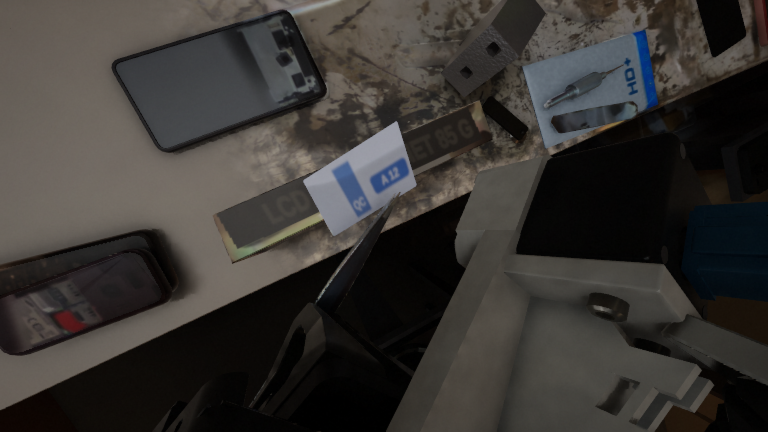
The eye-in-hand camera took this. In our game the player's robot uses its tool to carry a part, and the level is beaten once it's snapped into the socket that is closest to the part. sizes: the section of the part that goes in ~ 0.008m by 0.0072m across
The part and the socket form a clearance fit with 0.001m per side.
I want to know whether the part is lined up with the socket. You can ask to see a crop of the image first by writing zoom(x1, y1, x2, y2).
zoom(290, 0, 590, 300)
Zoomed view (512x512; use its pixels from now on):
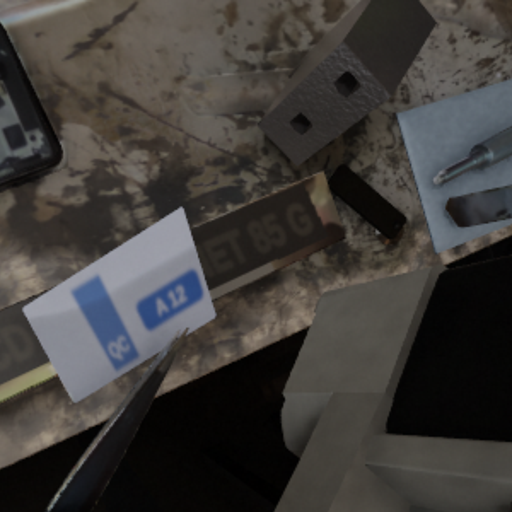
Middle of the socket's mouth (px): (346, 85)
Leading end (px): (183, 328)
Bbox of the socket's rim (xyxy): [333, 70, 360, 97]
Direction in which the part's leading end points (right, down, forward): [0.52, -0.82, 0.24]
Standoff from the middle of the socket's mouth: 140.5 mm
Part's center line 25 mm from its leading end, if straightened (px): (144, 388)
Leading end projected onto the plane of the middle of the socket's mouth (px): (353, 73)
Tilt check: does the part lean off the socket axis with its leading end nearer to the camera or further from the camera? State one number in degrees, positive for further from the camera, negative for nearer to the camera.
-3.7
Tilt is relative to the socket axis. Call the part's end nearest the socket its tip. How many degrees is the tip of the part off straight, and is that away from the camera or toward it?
3.7°, toward the camera
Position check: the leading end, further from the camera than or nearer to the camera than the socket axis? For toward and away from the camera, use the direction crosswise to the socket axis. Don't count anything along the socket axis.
Nearer
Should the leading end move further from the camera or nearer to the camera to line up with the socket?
Further
